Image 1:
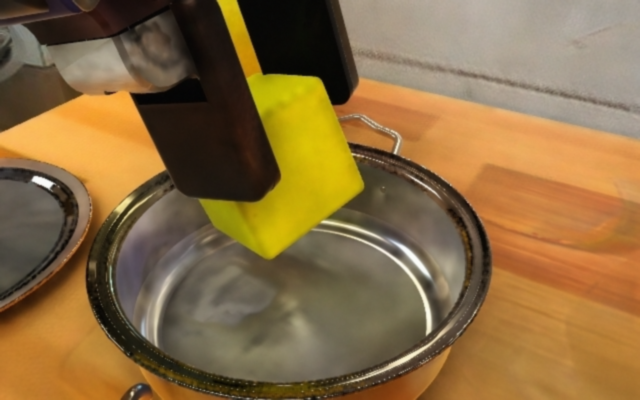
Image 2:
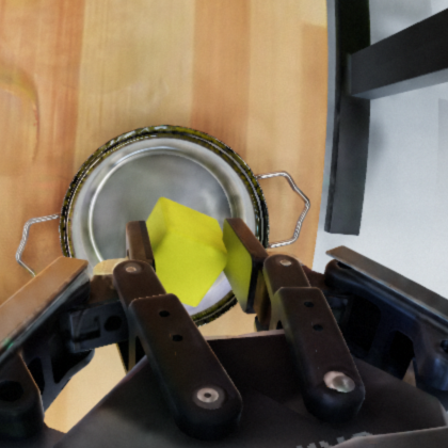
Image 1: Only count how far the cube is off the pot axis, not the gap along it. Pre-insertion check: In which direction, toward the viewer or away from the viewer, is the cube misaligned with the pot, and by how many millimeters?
Toward the viewer, 4.0 mm
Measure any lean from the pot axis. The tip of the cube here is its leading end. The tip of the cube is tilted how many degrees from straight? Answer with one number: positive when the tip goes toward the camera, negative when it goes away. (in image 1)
+7.0°
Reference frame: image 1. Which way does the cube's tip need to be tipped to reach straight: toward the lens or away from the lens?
Away from the lens, by 7.0°.
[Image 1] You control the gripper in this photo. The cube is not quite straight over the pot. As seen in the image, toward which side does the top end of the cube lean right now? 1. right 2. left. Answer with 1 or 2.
2
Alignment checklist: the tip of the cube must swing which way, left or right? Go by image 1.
left
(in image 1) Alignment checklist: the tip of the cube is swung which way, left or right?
right
